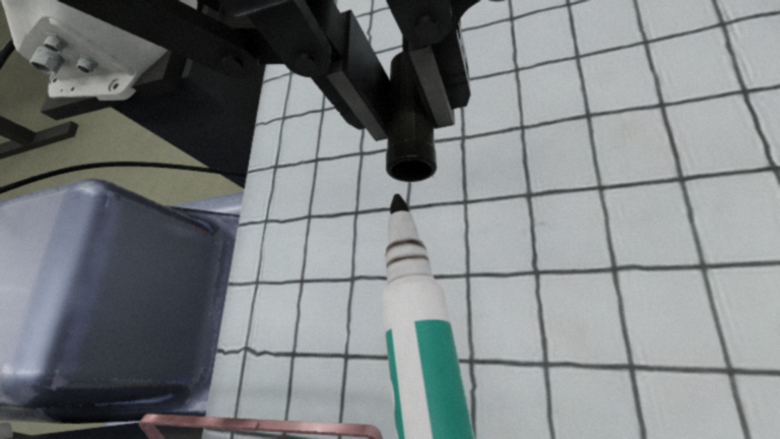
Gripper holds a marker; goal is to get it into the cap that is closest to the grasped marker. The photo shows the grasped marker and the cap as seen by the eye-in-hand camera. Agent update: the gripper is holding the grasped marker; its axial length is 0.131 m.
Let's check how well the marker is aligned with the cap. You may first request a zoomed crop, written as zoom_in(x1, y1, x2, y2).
zoom_in(300, 110, 470, 280)
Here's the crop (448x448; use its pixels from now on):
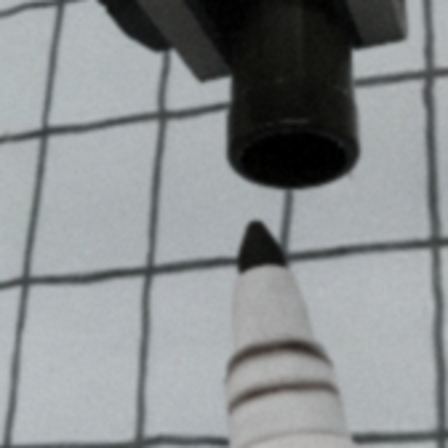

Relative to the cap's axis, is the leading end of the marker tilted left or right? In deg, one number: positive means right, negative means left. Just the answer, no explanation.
-8

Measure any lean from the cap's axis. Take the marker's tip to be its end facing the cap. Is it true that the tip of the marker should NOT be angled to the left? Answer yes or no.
yes

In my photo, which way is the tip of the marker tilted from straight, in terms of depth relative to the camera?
Away from the camera

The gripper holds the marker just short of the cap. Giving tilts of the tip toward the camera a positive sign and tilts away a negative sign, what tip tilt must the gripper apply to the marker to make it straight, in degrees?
+9°

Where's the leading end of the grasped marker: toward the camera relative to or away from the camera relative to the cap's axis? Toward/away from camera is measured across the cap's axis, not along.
Toward

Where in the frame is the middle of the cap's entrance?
[293, 160]

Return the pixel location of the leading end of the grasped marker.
[254, 223]

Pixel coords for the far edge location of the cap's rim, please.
[292, 185]

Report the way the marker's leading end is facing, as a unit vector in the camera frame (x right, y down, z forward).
[-0.12, -0.84, 0.53]

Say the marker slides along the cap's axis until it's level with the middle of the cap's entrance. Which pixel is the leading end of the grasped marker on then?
[254, 148]

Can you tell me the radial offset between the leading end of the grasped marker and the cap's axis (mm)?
5 mm
